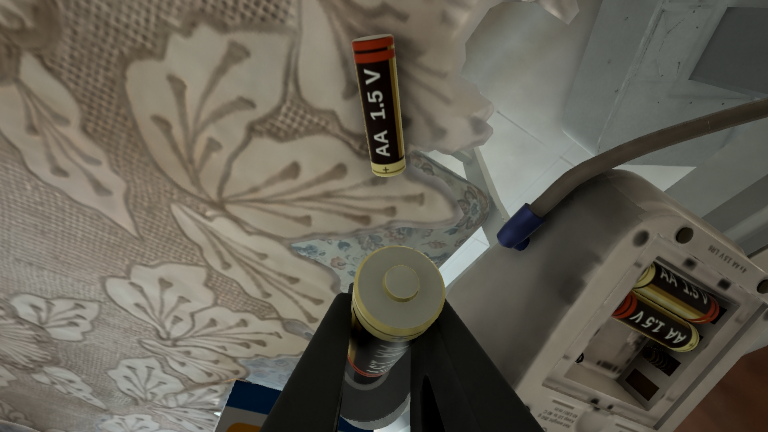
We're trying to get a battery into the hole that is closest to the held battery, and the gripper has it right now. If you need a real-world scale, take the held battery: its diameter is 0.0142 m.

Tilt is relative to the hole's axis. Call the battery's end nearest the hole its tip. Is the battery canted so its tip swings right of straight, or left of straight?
Left

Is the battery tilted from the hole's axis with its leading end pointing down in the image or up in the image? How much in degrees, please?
4° up

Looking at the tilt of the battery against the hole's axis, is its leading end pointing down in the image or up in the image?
Up

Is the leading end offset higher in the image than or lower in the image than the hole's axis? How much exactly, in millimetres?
3.7 mm lower

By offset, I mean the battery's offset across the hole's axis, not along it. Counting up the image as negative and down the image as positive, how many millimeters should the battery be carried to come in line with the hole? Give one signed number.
-3.7 mm

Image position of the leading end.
(371, 349)

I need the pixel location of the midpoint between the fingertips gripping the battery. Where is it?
(384, 310)

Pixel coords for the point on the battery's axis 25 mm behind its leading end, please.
(382, 325)

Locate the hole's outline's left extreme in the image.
(344, 361)

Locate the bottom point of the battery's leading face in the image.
(371, 377)

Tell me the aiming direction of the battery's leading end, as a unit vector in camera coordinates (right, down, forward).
[-0.12, 0.56, 0.82]

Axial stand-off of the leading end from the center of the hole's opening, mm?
Can't tell exactly when looking along the axis: probably 26 to 40 mm. A look from the side would help.

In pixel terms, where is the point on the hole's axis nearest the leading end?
(358, 335)

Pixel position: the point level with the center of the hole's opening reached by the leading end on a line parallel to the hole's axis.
(376, 372)

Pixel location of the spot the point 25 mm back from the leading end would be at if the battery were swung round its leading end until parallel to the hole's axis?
(365, 317)
